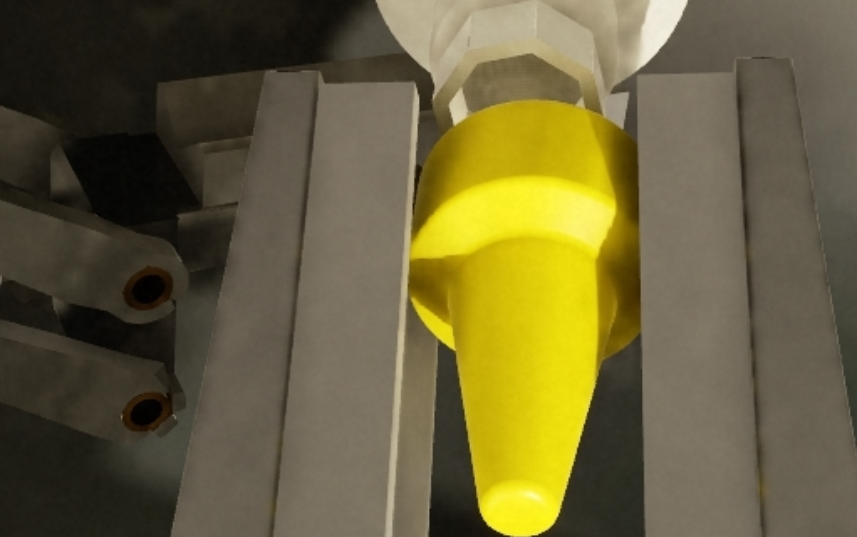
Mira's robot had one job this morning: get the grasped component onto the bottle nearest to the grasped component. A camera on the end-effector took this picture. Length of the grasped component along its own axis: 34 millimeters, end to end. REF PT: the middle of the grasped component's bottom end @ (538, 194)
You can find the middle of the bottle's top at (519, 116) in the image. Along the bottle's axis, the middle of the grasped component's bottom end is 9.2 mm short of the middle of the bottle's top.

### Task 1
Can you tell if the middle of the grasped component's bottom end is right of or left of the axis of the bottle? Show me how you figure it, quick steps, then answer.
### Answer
Leading end at (538, 194), bottle at (519, 116)
Gap along the axis ≈ 9.2 mm
Pushed straight on, it lands at (540, 140)
Its miss has a component of 22.7 px right
Scale that way ≈ 11.33 px/mm
Offset = 22.7 / 11.33 = 2.0 mm
So: Right
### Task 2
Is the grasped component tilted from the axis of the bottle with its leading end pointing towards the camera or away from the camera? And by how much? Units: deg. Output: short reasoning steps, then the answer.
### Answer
If it were straight, the grasped component would be seen about 31° from end-on
It's seen about 38° from end-on
Its back end leans 38 - 31 = 7° away from the camera, so its leading end points towards the camera
So: Towards, 7°
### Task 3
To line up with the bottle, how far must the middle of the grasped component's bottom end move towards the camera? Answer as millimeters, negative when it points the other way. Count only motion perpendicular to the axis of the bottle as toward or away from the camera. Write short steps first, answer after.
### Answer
Leading end at (538, 194), bottle at (519, 116)
Gap along the axis ≈ 9.2 mm
Pushed straight on, it lands at (540, 140)
Its miss has a component of 23.0 px away from the camera
Scale that way ≈ 9.96 px/mm
Offset = 23.0 / 9.96 = 2.3 mm
So: +2.3
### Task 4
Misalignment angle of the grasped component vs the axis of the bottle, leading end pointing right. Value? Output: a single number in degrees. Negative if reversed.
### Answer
+1
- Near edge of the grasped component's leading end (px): (543, 95)
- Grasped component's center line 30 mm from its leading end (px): (521, 469)
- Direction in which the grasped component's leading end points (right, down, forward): [0.05, -0.55, 0.83]
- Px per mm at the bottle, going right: 11.4
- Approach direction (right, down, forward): [0.03, -0.45, 0.89]
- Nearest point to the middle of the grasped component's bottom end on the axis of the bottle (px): (515, 168)
